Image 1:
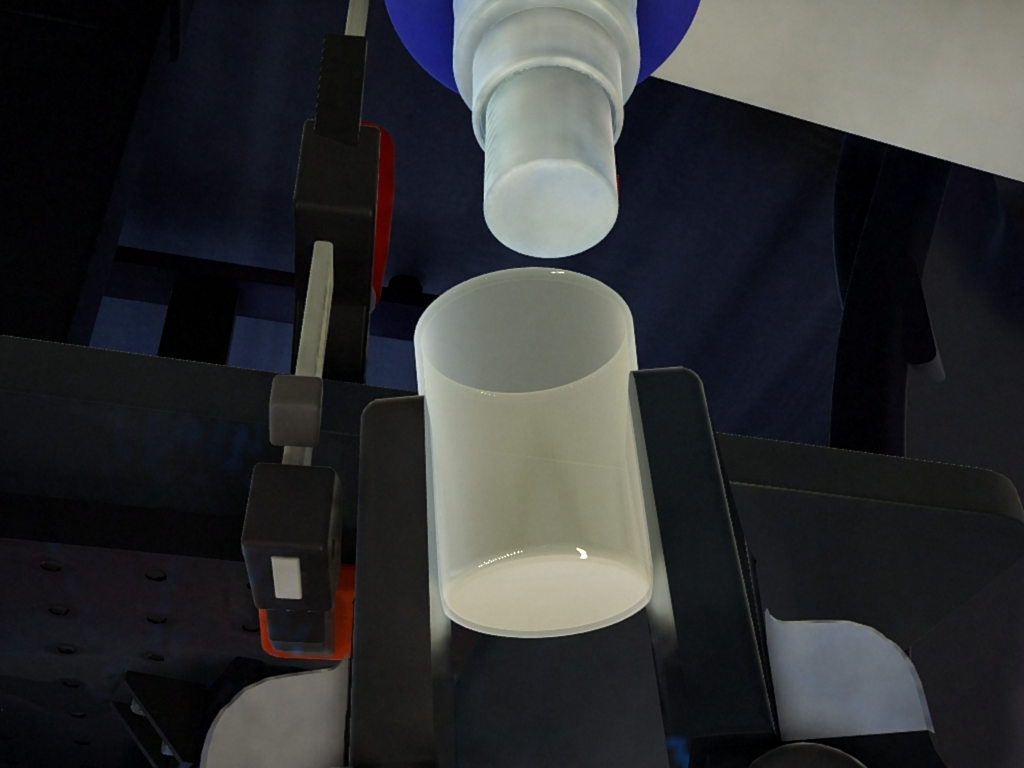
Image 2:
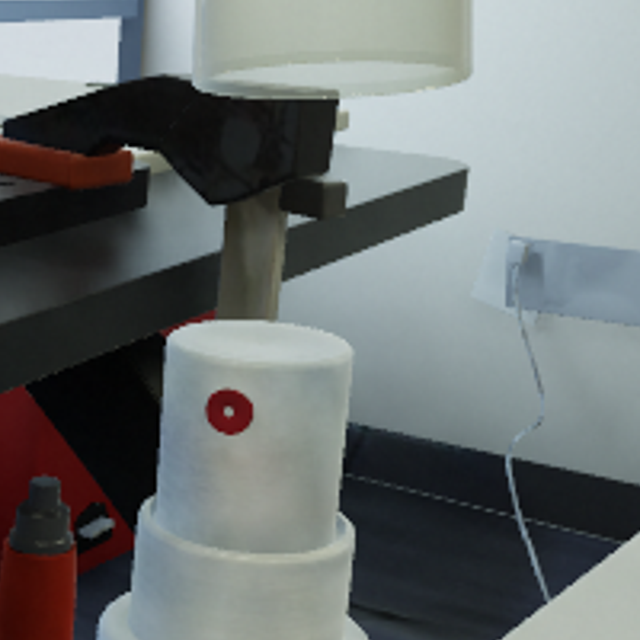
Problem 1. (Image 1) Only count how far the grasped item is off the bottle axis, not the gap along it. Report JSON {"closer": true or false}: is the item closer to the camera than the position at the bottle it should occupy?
{"closer": true}
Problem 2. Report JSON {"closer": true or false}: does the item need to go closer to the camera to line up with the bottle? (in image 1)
{"closer": false}
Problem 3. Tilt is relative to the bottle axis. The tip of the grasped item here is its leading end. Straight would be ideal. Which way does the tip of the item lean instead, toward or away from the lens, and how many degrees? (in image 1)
Toward the lens, 5°
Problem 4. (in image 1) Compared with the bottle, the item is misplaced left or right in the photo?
Left
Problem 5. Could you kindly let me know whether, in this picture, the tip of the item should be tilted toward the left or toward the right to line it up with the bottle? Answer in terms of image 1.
The tip should be tilted toward the right.
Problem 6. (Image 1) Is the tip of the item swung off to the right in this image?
No.
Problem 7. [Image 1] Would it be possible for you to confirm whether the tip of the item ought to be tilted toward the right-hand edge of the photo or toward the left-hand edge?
It ought to be tilted toward the right-hand edge.
